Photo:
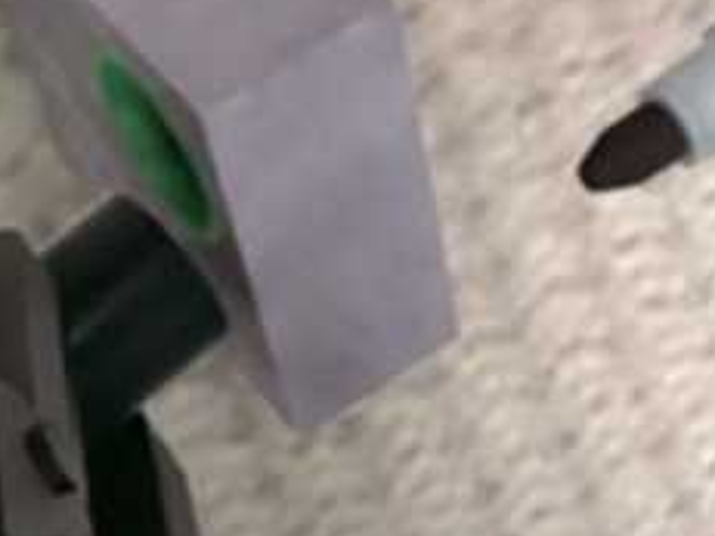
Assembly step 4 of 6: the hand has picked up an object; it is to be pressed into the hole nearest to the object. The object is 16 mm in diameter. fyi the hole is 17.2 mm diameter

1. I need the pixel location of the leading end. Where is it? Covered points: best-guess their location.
(172, 262)
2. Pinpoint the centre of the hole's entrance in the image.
(154, 145)
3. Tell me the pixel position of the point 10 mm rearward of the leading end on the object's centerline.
(81, 334)
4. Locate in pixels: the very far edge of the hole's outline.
(138, 158)
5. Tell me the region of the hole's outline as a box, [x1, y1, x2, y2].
[100, 58, 211, 232]
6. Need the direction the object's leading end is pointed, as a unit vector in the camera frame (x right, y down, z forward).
[0.77, -0.61, 0.18]
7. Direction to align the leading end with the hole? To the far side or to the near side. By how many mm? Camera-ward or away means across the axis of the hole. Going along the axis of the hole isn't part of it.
1.6 mm to the near side
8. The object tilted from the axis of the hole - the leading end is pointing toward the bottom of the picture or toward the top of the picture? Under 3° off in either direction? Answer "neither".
up
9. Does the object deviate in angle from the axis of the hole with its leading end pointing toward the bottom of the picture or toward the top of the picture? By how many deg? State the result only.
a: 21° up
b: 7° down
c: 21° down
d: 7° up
d
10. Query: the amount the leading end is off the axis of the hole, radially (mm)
9.3
